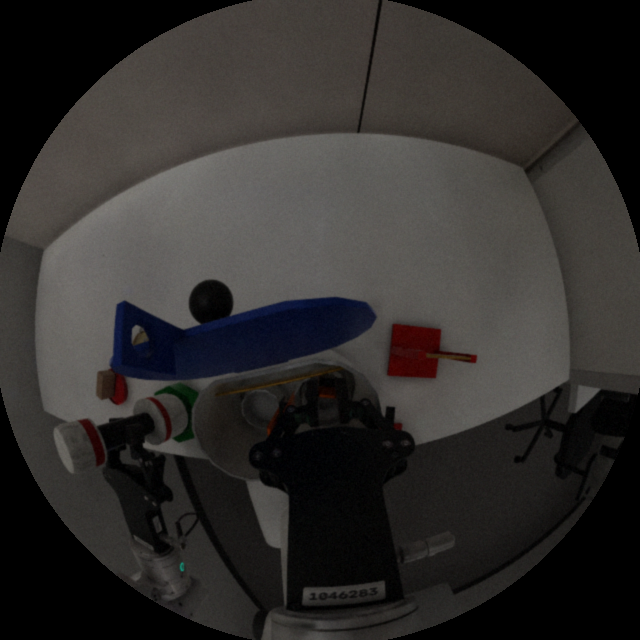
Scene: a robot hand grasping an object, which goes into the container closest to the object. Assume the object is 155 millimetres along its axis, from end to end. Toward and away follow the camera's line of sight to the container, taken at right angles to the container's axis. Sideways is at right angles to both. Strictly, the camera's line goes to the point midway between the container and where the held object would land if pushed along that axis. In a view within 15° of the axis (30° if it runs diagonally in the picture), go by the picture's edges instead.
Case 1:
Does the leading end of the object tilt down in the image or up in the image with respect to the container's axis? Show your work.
Leading end at (173, 413)
50 mm back along its center line: (145, 423)
If it were straight, that would be at (147, 425)
The difference has a component of 3.2 px up in the image
At about 0.96 px/mm, that's 3.2 / 0.96 = 3.3 mm
Its rear end leans asin(3.3 / 50) = 4° that way, so its leading end points down in the image
Answer: down
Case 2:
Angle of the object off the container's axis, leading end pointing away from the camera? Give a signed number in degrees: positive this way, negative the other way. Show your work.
If it were straight, the object would be seen about 43° from end-on
It's seen about 45° from end-on
Its rear end leans 45 - 43 = 2° away from the camera, so its leading end points towards the camera
Answer: -2
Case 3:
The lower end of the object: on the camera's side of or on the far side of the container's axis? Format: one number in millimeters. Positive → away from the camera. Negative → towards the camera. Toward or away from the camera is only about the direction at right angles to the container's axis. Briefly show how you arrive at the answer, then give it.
Leading end at (173, 413), container at (173, 415)
Gap along the axis ≈ 19.1 mm
Pushed straight in, it lands at (181, 409)
Its miss has a component of 10.2 px towards the camera
Scale that way ≈ 0.52 px/mm
Offset = 10.2 / 0.52 = 19.6 mm
Answer: -19.6
